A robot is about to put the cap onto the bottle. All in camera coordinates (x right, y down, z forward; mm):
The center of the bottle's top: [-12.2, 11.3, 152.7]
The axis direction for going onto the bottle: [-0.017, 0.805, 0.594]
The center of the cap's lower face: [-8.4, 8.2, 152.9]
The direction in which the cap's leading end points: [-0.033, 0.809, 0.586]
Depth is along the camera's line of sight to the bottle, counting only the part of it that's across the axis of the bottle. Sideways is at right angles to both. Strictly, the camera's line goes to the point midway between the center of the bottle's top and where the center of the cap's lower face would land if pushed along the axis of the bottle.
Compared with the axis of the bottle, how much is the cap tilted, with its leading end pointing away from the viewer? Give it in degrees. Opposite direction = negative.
0
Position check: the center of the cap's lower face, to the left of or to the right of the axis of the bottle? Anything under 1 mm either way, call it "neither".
right
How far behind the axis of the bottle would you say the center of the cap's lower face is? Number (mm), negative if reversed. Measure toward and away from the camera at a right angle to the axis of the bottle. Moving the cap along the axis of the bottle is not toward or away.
+1.8
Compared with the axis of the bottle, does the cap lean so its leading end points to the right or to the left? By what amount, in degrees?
left, 1°
